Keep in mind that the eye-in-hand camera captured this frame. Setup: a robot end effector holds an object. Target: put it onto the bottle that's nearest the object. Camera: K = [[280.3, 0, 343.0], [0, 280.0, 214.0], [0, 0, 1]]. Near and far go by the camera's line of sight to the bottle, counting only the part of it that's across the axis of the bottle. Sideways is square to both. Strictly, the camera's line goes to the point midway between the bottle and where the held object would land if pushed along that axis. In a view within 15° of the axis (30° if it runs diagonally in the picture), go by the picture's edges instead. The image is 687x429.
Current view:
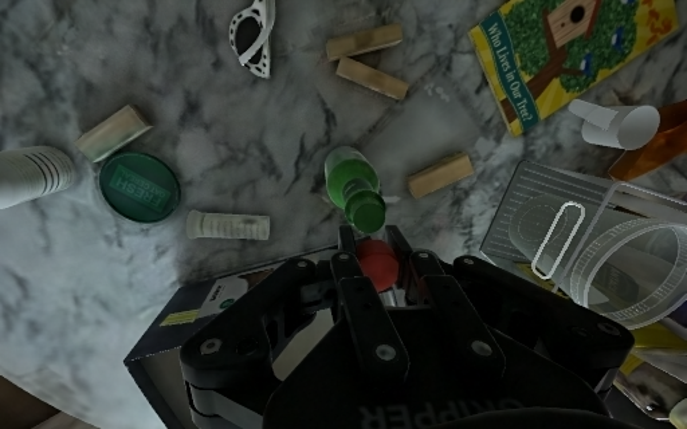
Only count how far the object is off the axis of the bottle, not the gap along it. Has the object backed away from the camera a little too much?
Yes

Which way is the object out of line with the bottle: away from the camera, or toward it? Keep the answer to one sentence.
It is out of line away from the camera.

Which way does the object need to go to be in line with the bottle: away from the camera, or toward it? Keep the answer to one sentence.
It needs to go toward the camera.

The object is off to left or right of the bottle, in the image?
Left

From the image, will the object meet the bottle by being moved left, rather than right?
No
